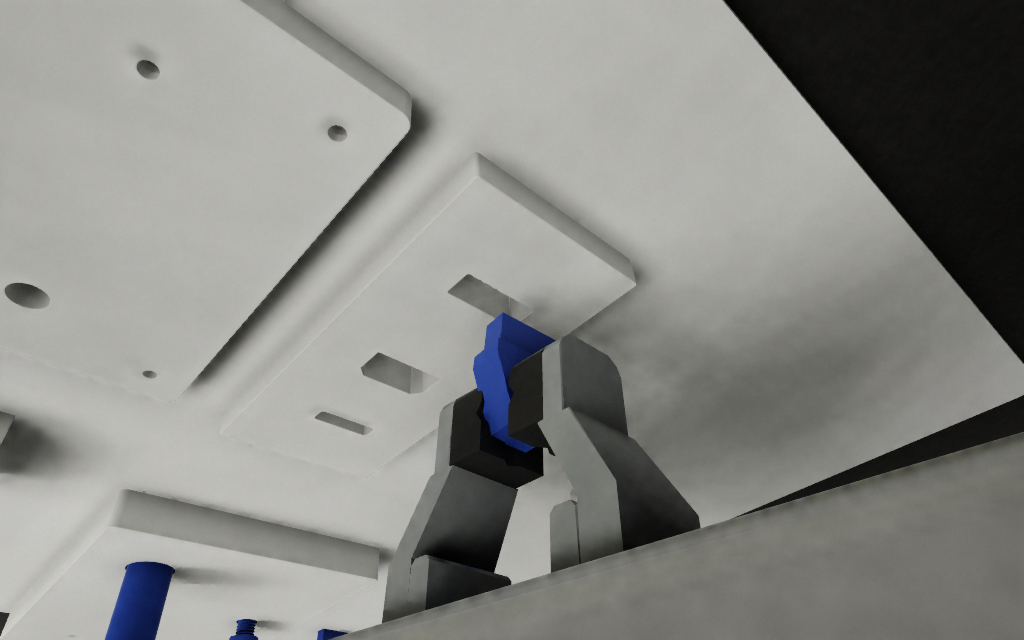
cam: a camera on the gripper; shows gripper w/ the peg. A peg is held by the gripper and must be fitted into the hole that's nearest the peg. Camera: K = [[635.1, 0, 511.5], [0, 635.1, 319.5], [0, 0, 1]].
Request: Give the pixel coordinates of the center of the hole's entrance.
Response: [491, 302]
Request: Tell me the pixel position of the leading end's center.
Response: [526, 335]
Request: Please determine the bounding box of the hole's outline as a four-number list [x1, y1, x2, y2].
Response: [446, 273, 533, 327]
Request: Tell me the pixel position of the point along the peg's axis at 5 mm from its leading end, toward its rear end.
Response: [525, 353]
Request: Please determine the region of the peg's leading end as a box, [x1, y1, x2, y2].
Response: [486, 312, 565, 358]
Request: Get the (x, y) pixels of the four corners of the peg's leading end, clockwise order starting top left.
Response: [486, 326], [502, 312], [565, 345], [548, 358]
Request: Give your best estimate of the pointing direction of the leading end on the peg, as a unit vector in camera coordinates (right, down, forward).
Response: [0.06, -0.76, 0.65]
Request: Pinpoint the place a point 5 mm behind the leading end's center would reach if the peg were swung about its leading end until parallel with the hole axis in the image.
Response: [528, 353]
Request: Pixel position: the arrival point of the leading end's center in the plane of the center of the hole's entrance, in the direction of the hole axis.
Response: [522, 301]
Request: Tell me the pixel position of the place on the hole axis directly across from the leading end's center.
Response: [494, 336]
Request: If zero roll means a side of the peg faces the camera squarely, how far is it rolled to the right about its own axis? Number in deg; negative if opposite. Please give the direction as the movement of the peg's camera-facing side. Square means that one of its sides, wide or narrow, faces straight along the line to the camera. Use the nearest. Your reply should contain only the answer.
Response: 35
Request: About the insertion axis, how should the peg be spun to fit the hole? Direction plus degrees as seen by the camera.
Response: CW 6°
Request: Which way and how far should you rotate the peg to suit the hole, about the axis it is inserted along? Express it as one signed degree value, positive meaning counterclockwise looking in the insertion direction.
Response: -6°
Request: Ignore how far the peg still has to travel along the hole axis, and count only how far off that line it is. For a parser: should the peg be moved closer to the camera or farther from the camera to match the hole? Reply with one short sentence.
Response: It should be moved closer to the camera.
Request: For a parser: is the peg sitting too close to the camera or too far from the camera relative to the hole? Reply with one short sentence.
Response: It is too far from the camera.
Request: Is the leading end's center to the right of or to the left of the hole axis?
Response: right
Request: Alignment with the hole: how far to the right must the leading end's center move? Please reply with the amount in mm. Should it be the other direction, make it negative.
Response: -7
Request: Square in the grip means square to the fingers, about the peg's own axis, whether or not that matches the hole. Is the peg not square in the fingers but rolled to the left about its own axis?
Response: yes
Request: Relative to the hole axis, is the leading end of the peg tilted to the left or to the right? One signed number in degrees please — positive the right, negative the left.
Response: 8
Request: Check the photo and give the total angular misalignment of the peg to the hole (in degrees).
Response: 8°
